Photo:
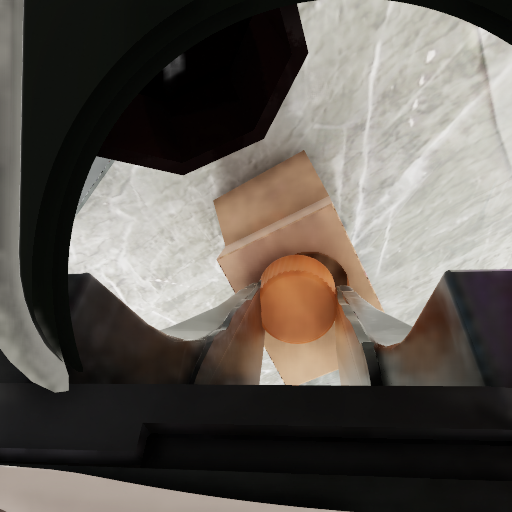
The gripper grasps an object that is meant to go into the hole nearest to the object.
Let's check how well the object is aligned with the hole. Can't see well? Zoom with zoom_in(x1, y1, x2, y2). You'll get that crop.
zoom_in(210, 180, 390, 360)
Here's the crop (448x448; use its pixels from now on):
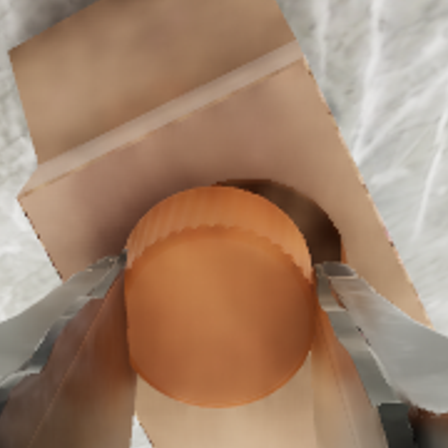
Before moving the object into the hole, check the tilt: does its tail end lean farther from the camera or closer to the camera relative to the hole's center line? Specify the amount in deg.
farther, 4.3°
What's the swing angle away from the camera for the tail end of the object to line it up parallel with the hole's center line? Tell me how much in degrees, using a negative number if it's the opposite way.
-4.3
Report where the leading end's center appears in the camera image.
[215, 275]
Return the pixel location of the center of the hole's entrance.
[248, 273]
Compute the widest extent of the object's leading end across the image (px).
190 px
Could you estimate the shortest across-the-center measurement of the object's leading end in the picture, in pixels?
173 px
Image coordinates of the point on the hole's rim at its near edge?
[249, 178]
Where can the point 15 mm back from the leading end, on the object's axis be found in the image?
[214, 320]
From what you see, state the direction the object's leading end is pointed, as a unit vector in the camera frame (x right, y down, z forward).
[0.10, -0.33, 0.94]
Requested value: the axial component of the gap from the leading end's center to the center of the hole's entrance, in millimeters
1.6 mm
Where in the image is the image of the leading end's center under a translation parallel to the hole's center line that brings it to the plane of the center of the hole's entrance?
[215, 271]
